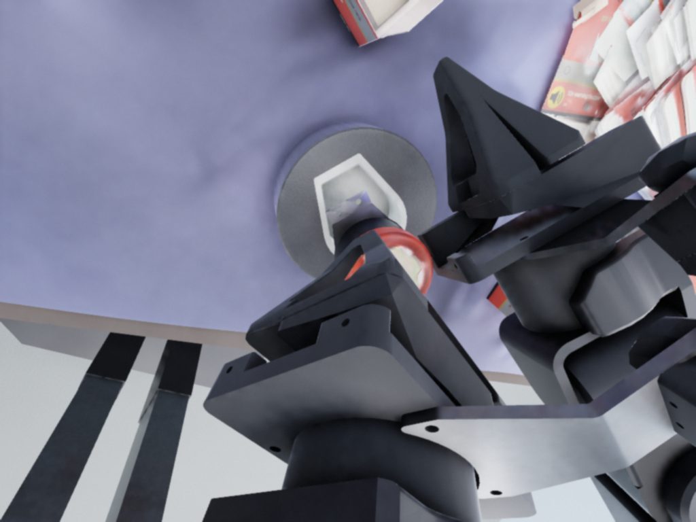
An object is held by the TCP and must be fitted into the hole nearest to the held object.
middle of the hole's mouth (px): (361, 216)
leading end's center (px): (367, 244)
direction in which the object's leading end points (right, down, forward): [-0.18, -0.38, 0.91]
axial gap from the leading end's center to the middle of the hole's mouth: 30.0 mm
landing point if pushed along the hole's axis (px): (355, 227)
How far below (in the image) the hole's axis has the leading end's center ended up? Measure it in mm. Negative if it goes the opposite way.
8.2
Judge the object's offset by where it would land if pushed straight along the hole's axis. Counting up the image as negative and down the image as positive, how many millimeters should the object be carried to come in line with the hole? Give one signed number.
-8.2 mm
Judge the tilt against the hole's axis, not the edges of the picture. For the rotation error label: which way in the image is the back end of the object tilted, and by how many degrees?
Left, 3°
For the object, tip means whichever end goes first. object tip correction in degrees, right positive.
-3
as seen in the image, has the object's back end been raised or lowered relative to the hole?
it's been raised.
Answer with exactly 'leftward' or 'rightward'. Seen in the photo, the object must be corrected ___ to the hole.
rightward
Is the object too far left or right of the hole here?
left
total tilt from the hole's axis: 6°
